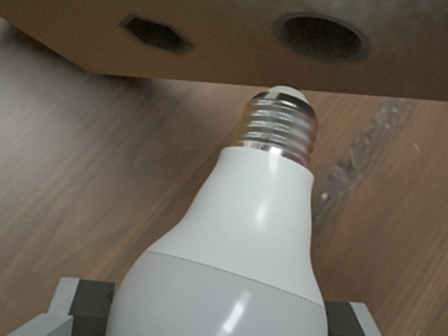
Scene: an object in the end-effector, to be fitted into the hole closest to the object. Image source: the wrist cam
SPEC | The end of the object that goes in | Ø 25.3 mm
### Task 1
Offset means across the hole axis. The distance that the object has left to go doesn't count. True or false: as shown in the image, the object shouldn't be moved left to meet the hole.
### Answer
True
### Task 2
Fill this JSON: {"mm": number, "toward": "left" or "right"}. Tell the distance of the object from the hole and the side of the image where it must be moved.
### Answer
{"mm": 5.4, "toward": "right"}
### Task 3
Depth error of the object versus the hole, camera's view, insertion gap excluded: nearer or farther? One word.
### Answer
farther
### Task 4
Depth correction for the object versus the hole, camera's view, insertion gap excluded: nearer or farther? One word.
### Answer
nearer
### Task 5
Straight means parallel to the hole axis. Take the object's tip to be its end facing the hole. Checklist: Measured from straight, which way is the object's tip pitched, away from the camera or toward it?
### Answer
The tip is pitched 5° away from the camera.
